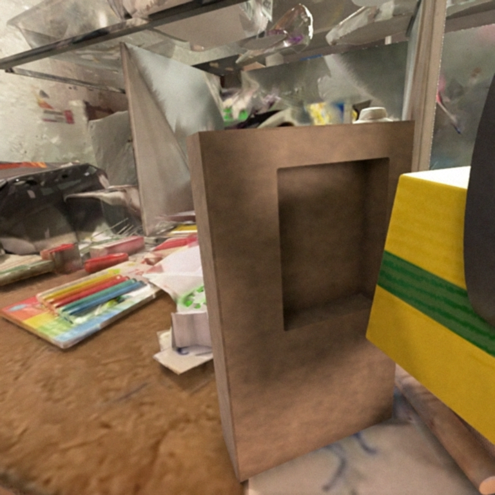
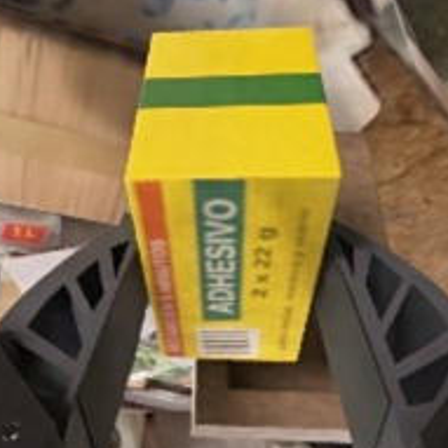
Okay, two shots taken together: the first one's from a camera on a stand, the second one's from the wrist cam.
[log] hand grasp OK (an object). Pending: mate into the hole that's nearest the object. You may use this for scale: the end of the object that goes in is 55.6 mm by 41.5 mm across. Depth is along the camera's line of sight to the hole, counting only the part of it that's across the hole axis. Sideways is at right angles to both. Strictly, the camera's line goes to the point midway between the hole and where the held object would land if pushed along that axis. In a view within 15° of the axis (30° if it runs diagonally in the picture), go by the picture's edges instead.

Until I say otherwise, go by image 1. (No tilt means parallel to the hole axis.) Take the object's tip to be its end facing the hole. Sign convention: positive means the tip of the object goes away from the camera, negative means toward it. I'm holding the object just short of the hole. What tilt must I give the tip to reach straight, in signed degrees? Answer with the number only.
10

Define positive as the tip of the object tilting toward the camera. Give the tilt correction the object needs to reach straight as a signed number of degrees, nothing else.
-10

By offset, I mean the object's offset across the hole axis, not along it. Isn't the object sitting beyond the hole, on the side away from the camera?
Yes

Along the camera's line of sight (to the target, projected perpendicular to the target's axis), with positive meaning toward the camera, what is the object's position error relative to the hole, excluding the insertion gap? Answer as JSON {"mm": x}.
{"mm": -21.2}

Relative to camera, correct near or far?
Near

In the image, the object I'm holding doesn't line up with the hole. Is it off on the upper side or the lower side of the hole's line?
upper

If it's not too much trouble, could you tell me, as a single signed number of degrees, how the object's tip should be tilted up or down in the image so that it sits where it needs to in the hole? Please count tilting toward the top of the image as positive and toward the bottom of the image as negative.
-5°

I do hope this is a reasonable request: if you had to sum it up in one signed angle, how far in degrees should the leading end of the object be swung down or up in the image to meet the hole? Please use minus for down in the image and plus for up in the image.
-5°
